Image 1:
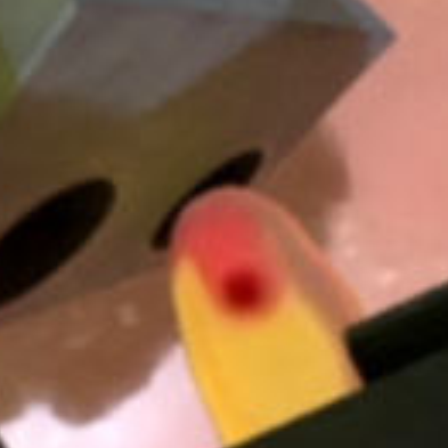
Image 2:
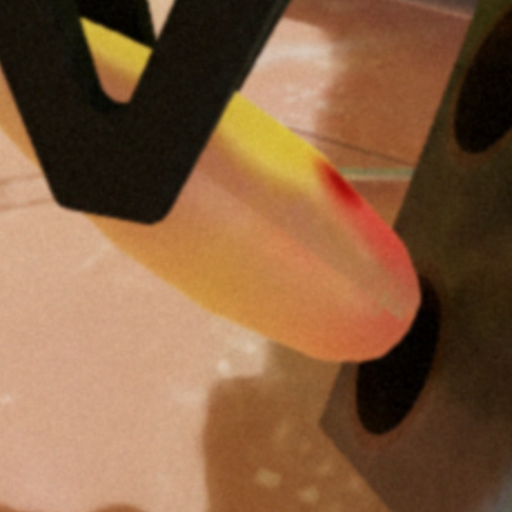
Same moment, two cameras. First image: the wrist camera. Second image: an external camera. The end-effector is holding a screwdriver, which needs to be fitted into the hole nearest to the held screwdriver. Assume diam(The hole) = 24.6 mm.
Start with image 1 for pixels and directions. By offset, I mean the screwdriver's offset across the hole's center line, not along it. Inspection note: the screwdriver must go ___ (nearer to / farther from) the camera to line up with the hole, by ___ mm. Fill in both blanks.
Farther from, 4.3 mm

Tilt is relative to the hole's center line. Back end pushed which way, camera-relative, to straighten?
Away from the camera.

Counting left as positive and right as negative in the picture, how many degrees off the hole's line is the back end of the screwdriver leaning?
14.7°

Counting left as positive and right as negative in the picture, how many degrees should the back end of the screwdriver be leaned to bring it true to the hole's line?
-14.7°

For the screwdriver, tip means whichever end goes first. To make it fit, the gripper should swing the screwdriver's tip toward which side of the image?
Left
